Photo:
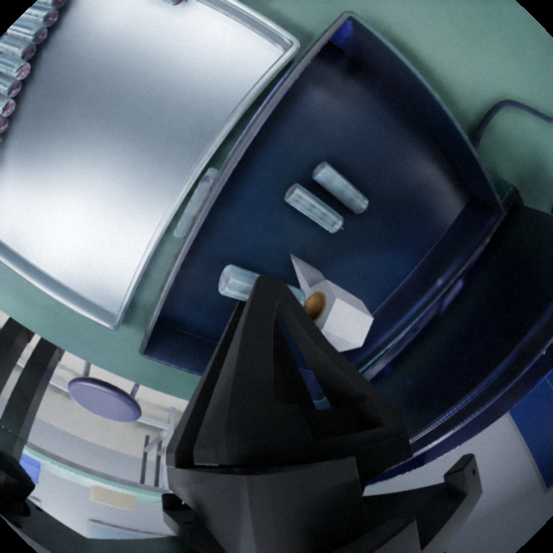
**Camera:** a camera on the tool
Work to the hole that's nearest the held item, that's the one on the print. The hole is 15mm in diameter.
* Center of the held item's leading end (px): (304, 304)
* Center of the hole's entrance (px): (313, 307)
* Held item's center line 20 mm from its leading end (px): (272, 294)
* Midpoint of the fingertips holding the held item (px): (262, 290)
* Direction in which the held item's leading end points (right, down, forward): [0.82, 0.30, 0.48]
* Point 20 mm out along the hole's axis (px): (282, 292)
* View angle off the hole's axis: 55°
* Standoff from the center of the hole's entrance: 4.5 mm
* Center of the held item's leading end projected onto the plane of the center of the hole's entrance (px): (311, 307)
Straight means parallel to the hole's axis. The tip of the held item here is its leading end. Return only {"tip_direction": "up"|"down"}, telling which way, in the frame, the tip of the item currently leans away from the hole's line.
{"tip_direction": "up"}
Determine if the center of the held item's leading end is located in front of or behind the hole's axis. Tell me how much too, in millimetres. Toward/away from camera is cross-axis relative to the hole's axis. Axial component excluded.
1.9 mm behind
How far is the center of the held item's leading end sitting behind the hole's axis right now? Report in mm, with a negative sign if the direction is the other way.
1.9
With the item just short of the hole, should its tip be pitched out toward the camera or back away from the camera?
Out toward the camera
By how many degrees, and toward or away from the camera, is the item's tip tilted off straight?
4 degrees, away from the camera.
